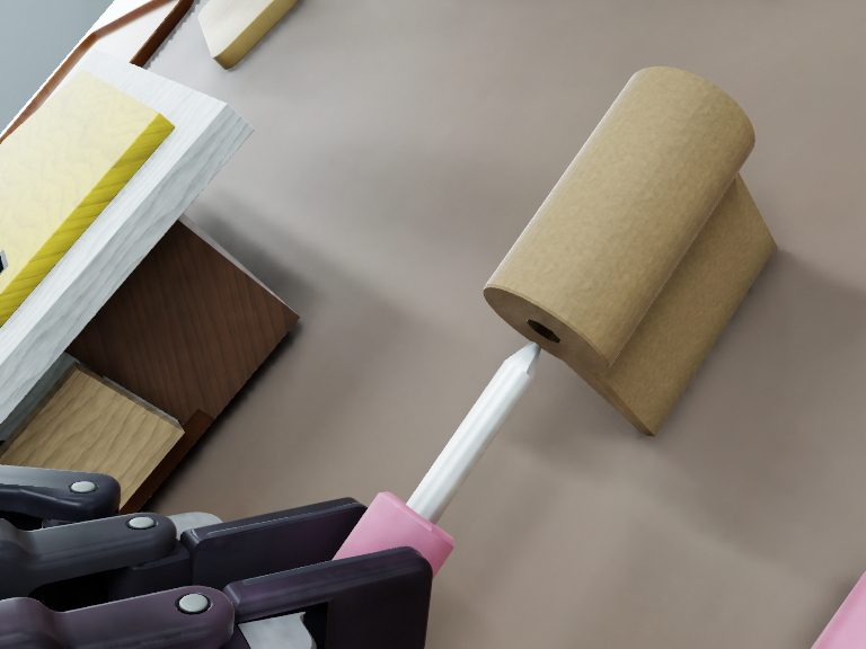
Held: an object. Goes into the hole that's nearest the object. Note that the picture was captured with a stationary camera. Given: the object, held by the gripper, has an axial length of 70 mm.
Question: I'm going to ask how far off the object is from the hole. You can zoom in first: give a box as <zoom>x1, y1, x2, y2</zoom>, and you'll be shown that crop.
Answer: <zoom>410, 280, 620, 490</zoom>
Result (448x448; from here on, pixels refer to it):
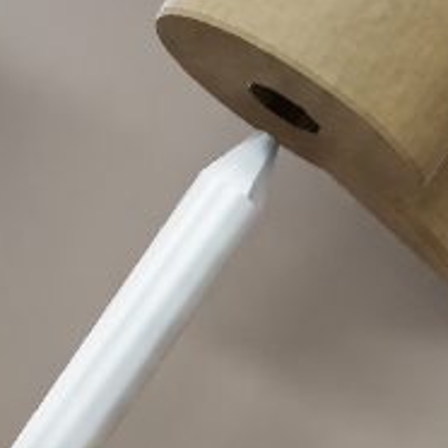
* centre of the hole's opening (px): [283, 108]
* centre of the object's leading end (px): [270, 136]
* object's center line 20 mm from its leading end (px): [155, 305]
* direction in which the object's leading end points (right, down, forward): [0.57, -0.80, 0.17]
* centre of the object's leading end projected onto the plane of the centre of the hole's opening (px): [284, 116]
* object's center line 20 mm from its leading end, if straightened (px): [155, 305]

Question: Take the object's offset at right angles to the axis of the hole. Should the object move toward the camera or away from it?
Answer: toward

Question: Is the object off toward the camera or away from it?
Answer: away

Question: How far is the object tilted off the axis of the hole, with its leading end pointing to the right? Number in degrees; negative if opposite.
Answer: 0.1
